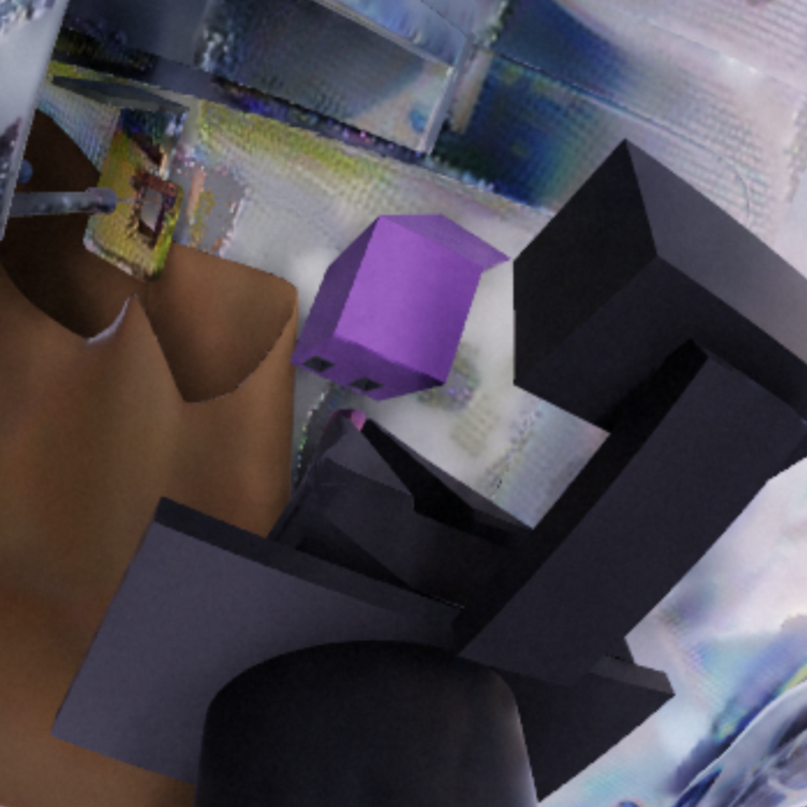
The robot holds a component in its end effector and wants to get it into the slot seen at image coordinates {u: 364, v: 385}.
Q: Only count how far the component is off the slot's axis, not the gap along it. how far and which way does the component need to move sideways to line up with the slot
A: 1.6 mm right
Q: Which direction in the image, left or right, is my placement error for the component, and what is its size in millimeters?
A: Left, 1.6 mm
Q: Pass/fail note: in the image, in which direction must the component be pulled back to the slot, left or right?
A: Right
